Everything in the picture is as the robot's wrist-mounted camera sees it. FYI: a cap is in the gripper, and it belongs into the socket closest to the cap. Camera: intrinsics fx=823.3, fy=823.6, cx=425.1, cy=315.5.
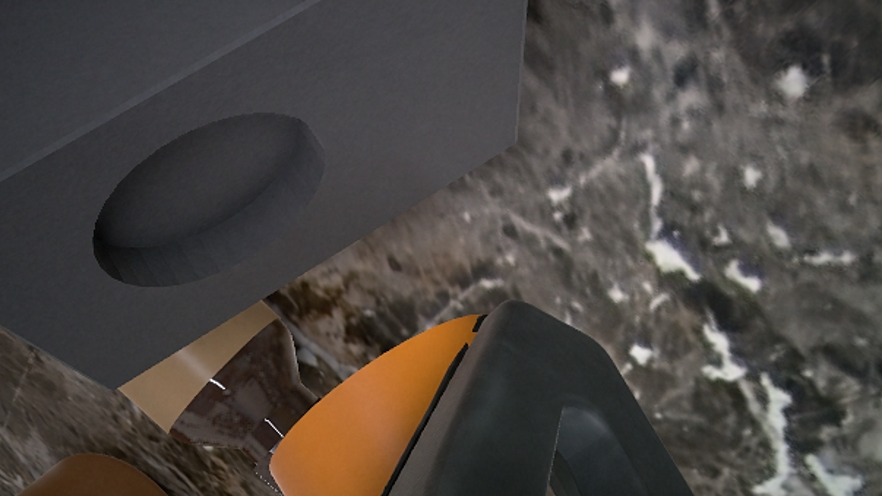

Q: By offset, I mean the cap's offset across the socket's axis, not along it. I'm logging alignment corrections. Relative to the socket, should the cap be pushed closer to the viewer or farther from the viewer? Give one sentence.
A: It should be pushed farther from the viewer.
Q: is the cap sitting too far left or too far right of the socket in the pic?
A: too far right
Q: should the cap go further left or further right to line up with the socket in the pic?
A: further left
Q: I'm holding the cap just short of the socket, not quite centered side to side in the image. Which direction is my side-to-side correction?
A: Leftward.
